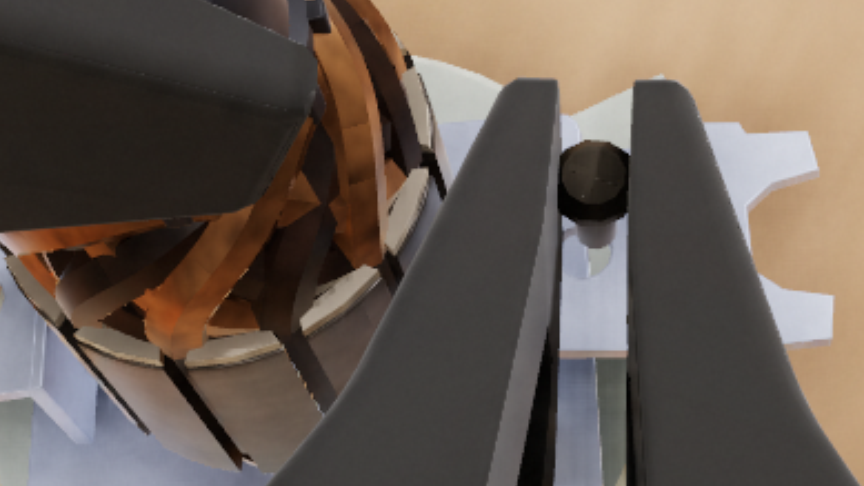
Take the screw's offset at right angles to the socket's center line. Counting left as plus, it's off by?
-1.2 mm

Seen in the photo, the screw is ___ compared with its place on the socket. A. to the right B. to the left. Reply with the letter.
A

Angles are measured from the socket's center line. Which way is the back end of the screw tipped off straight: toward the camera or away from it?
The back end is tipped toward the camera.

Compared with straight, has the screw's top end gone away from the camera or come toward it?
Toward

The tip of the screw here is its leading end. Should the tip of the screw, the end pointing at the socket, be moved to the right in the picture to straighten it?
Yes

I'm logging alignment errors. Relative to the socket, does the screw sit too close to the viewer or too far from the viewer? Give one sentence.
It sits too close to the viewer.
